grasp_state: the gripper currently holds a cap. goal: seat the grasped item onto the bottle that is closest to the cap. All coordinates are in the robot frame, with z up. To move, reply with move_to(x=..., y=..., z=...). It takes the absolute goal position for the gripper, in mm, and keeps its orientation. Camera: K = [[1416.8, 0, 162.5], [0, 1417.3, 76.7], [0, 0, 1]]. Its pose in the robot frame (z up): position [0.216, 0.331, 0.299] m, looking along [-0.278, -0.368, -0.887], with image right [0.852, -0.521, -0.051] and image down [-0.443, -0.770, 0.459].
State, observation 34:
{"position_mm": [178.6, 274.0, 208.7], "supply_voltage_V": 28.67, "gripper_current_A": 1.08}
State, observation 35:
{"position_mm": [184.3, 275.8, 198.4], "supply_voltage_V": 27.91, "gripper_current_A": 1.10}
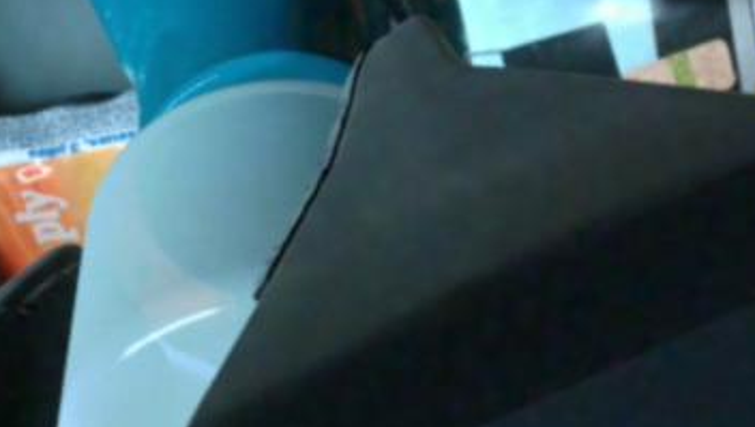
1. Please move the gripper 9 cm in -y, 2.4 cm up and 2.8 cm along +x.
move_to(x=212.3, y=185.8, z=222.4)
